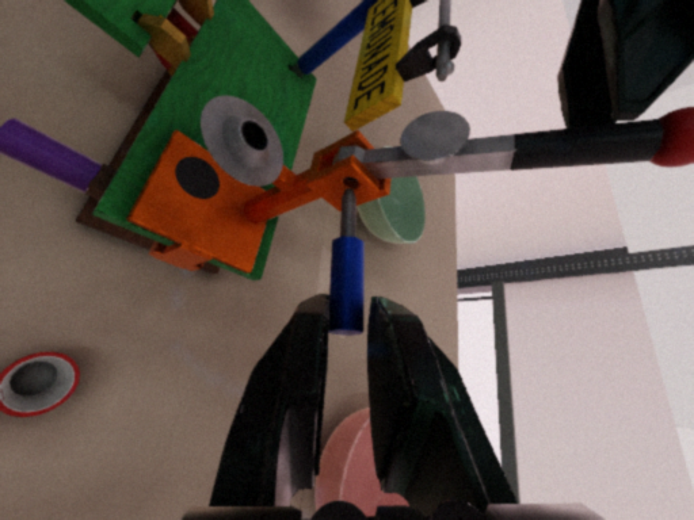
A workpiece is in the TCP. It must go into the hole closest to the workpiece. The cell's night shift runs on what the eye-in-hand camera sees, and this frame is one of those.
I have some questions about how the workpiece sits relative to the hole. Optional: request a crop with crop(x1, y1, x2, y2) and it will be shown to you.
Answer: crop(300, 150, 440, 290)
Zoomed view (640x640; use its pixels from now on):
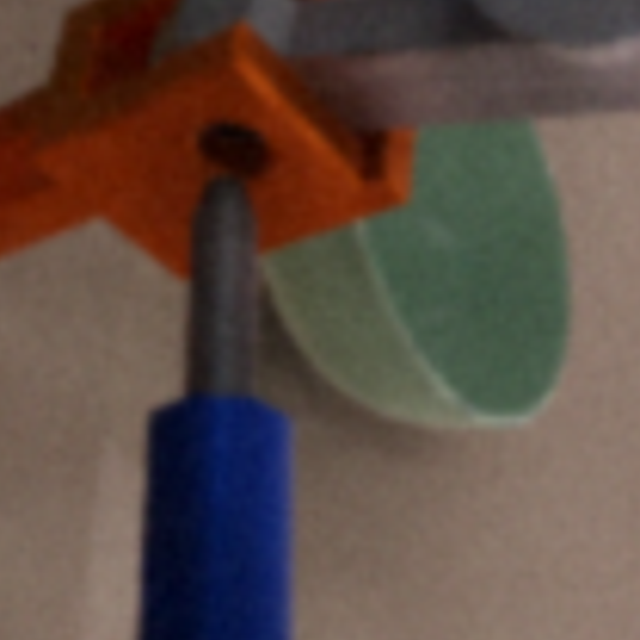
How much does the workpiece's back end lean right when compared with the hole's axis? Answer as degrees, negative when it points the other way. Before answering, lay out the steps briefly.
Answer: Leading end at (225, 184)
30 mm back along its center line: (217, 487)
If it were straight, that would be at (169, 481)
The difference has a component of 47.8 px right
At about 12.02 px/mm, that's 47.8 / 12.02 = 4.0 mm
Its back end leans asin(4.0 / 30) = 8° that way, so its leading end points left
So: 8
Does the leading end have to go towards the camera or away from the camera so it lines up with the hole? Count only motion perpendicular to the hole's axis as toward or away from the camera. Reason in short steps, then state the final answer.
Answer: Leading end at (225, 184), hole at (230, 151)
Gap along the axis ≈ 2.3 mm
Pushed straight in, it lands at (228, 164)
Its miss has a component of 12.9 px away from the camera
Scale that way ≈ 6.88 px/mm
Offset = 12.9 / 6.88 = 1.9 mm
So: towards
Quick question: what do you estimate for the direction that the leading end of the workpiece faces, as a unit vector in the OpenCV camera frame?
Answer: [0.02, -0.92, 0.38]
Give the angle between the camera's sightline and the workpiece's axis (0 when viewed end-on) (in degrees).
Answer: 54°
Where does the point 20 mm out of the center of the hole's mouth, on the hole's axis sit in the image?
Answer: (195, 341)
